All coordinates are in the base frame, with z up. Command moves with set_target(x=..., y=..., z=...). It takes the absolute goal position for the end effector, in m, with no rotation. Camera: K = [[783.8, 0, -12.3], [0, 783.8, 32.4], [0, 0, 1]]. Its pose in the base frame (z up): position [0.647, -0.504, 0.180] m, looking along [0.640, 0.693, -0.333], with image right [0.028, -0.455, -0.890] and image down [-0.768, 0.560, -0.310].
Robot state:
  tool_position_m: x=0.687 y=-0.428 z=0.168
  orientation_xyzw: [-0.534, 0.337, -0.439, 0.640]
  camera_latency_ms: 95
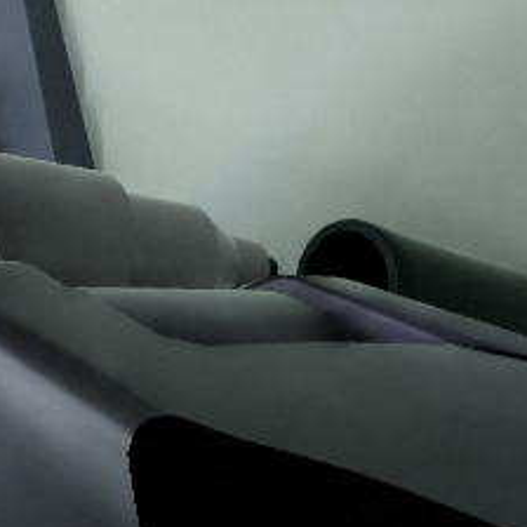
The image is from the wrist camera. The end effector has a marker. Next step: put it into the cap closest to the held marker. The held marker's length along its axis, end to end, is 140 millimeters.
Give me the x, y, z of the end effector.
x=0.687 y=-0.428 z=0.168
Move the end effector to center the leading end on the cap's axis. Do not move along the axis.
set_target(x=0.685, y=-0.434, z=0.168)
